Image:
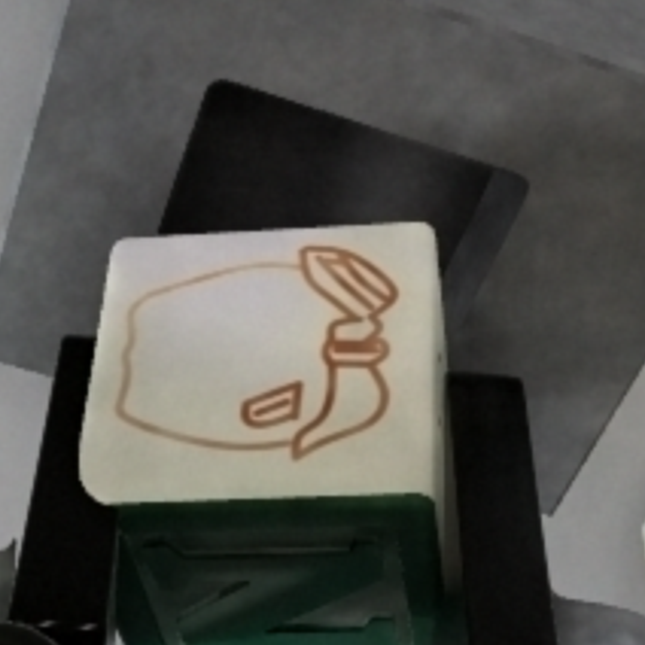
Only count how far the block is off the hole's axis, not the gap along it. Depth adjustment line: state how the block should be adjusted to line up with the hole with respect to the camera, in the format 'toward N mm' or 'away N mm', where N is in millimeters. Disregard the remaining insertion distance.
toward 4.7 mm
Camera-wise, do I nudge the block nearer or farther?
nearer
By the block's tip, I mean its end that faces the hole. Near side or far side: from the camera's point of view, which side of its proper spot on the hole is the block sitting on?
Far side
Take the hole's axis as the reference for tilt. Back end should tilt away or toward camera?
toward
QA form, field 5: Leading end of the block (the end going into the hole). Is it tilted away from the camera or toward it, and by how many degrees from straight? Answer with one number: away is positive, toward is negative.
-12°
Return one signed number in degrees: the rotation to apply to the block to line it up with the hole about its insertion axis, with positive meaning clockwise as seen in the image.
26
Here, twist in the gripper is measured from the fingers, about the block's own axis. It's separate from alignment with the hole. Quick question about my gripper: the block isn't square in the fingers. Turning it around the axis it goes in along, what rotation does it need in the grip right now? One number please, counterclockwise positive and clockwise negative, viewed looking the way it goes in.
-13°
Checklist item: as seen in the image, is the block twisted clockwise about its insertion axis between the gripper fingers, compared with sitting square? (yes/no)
No
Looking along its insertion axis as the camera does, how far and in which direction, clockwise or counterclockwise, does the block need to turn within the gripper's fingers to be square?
It needs to turn 13° clockwise in the fingers.
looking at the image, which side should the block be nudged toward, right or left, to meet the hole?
right
